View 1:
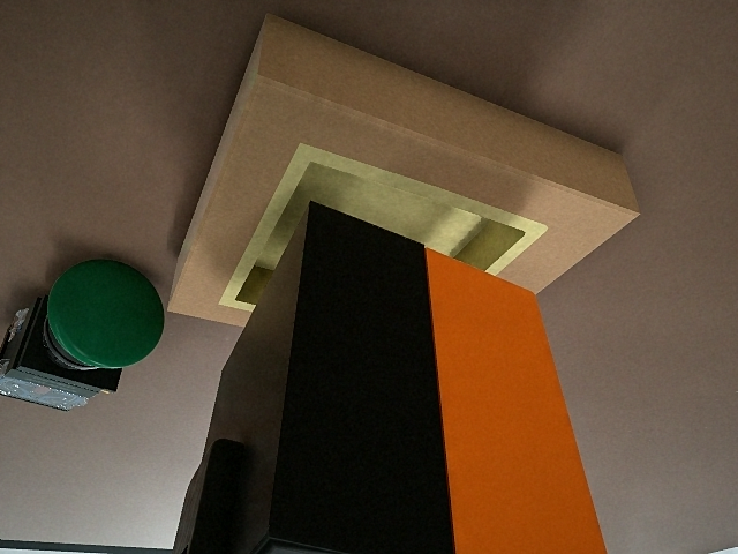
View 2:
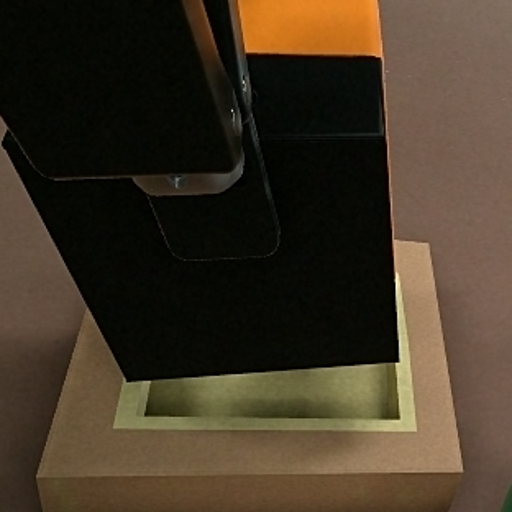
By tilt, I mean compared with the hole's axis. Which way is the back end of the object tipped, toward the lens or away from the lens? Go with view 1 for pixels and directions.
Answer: Toward the lens
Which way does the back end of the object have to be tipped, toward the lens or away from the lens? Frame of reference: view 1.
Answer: Away from the lens
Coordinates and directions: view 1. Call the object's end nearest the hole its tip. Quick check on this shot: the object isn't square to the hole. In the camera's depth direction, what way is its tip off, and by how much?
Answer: Away from the camera, 13°
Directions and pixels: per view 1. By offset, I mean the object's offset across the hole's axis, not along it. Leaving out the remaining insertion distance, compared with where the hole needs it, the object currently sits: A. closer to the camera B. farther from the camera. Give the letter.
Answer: A
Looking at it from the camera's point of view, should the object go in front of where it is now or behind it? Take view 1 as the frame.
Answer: behind
